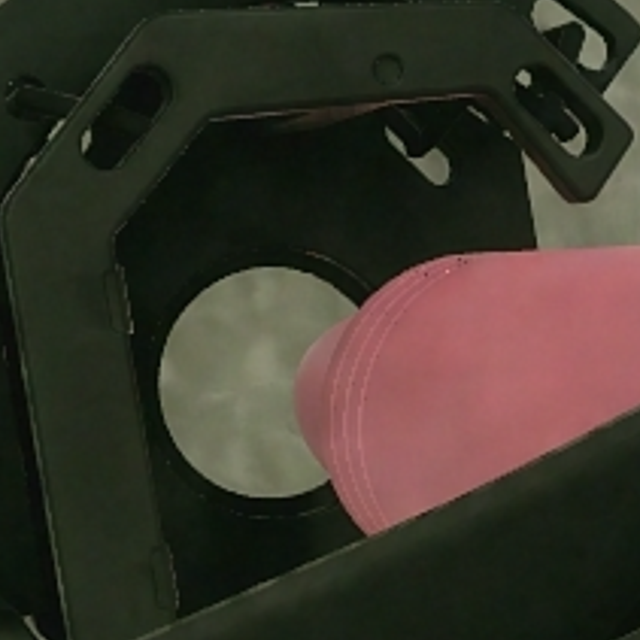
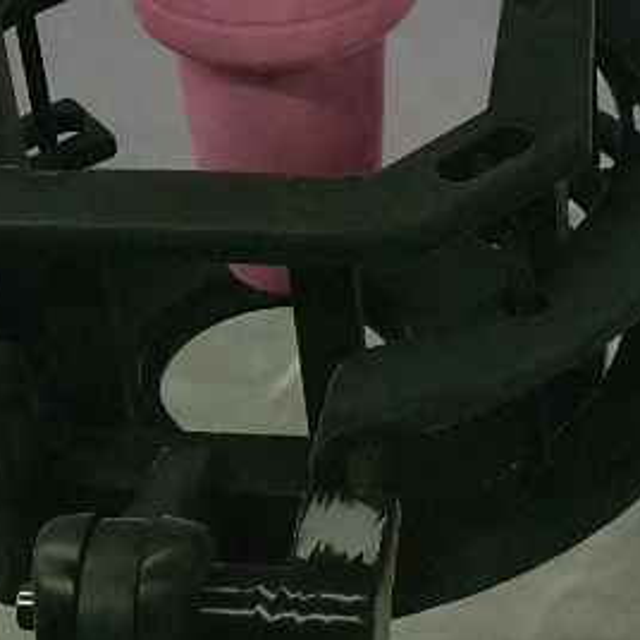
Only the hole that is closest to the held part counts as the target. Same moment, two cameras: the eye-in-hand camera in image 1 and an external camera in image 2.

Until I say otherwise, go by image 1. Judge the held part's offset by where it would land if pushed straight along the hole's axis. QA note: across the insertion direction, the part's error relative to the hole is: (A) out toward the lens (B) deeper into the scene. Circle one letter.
B

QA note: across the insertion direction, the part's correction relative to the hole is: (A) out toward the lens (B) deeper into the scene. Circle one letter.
A
